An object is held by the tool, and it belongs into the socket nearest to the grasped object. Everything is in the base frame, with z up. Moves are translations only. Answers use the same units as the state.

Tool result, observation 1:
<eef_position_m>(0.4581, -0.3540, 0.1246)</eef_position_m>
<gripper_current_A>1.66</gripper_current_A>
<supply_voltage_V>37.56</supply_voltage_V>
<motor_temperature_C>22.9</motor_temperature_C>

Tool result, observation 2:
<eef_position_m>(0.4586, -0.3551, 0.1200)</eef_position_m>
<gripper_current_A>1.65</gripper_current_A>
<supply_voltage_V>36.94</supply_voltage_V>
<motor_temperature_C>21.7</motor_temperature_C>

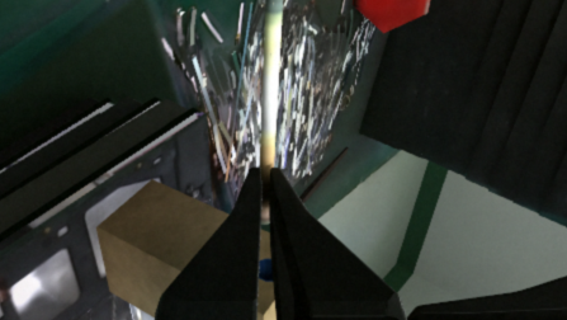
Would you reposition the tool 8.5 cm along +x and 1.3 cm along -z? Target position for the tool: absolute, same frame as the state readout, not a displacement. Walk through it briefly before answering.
Now at (0.4586, -0.3551, 0.1200)
Move by (0.0850, 0.0000, -0.0130)
x: 0.4586 + 0.0850 = 0.5436
y: -0.3551 + 0.0000 = -0.3551
z: 0.1200 - 0.0130 = 0.1070
So: (0.5436, -0.3551, 0.1070)
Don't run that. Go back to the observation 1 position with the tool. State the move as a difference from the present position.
(-0.0005, 0.0011, 0.0046)
